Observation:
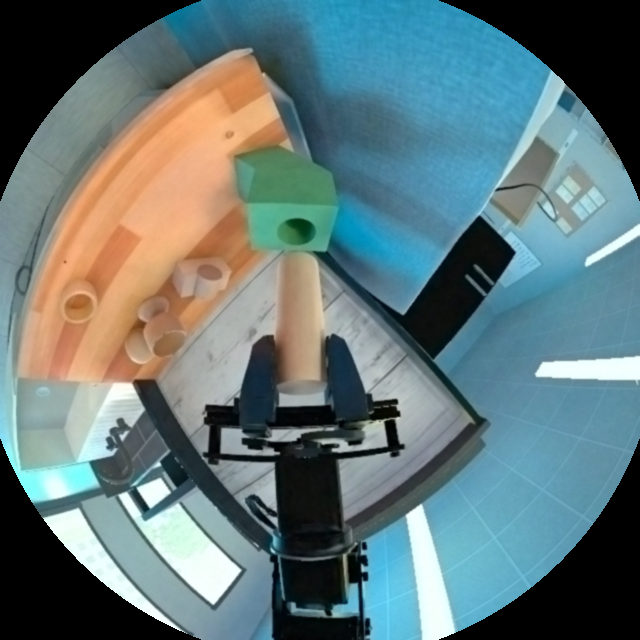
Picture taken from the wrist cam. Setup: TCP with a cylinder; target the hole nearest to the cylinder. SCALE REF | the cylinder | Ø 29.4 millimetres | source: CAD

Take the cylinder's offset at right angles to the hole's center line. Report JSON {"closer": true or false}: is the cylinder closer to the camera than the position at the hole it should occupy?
{"closer": false}

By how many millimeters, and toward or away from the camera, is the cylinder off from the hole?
8.2 mm away from the camera.

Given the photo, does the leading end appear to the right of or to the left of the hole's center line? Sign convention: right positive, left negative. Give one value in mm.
+0.6

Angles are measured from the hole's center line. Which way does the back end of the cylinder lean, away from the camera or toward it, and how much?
Toward the camera, 9 degrees.

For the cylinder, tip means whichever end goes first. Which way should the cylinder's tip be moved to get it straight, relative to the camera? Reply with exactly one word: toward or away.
toward

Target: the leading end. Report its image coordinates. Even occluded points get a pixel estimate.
(298,266)

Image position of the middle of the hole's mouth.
(296,232)

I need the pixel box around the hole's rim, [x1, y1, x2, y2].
[276, 218, 316, 245]

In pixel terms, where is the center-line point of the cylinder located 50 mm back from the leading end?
(299,325)

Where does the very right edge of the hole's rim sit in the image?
(316,232)

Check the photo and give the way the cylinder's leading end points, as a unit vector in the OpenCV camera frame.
[-0.08, -0.84, 0.54]

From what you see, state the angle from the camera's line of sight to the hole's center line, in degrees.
45 degrees

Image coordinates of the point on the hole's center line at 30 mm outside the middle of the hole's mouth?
(297,263)

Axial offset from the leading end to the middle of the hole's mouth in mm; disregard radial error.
27.3 mm

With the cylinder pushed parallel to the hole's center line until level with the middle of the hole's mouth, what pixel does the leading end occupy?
(297,239)

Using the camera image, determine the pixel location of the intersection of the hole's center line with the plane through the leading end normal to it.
(296,260)
